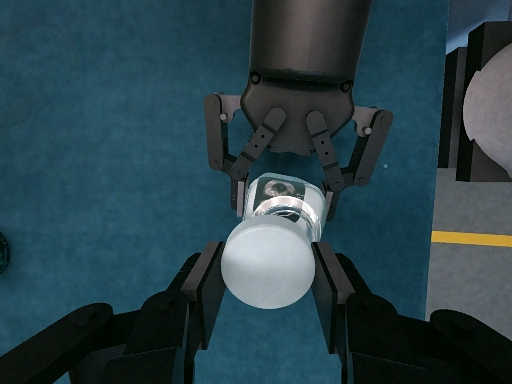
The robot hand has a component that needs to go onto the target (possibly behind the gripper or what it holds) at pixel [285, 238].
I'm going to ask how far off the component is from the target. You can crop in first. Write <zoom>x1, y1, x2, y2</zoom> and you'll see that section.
<zoom>180, 170, 340, 330</zoom>
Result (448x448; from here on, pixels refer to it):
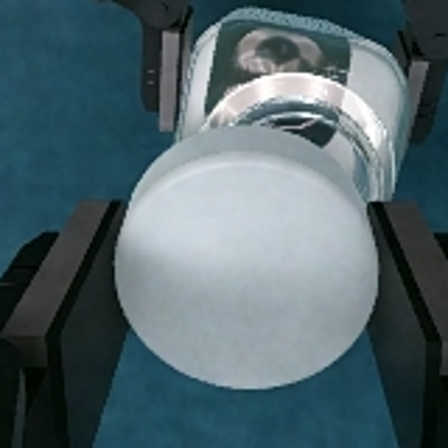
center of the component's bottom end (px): (246, 239)
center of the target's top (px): (295, 192)
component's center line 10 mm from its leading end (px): (245, 273)
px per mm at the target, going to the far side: 5.0
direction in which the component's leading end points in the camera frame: [0.06, -0.25, 0.97]
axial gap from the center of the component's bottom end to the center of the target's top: 26.0 mm
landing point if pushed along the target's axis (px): (248, 191)
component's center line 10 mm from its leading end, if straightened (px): (244, 263)
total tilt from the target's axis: 9 degrees
